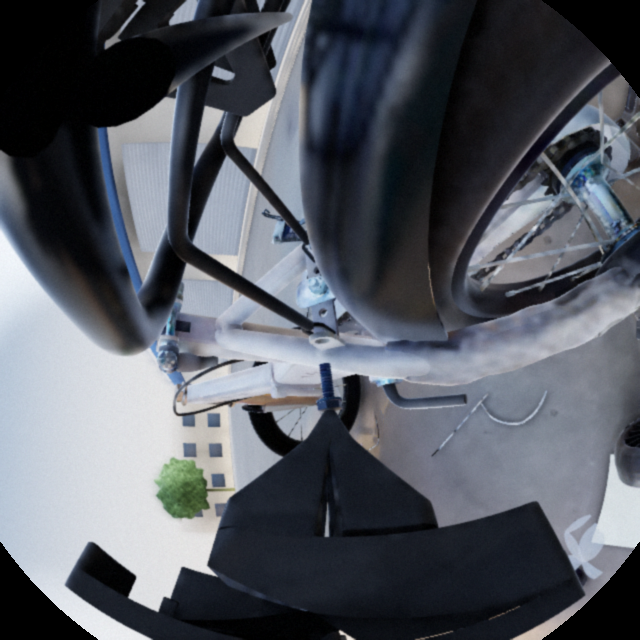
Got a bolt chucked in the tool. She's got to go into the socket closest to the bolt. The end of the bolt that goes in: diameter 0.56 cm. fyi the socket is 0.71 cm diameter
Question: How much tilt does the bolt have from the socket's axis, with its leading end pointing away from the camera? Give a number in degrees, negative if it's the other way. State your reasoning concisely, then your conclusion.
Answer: If it were straight, the bolt would be seen about 76° from end-on
It's seen about 71° from end-on
Its rear end leans 76 - 71 = 5° closer to the camera, so its leading end points farther from the camera
=> 5
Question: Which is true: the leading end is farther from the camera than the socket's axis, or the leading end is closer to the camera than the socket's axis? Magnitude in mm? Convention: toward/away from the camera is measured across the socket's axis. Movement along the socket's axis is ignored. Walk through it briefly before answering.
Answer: Leading end at (324, 365), socket at (322, 341)
Gap along the axis ≈ 11.0 mm
Pushed straight in, it lands at (322, 343)
Its miss has a component of 2.1 px farther from the camera
Scale that way ≈ 0.67 px/mm
Offset = 2.1 / 0.67 = 3.1 mm
=> 3.1 mm farther
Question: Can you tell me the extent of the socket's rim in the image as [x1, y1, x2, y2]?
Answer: [314, 338, 329, 343]
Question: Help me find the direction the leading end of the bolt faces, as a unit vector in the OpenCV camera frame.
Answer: [-0.11, -0.87, 0.48]
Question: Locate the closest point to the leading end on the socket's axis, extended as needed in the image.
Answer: (324, 363)
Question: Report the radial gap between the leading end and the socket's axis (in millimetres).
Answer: 3.2
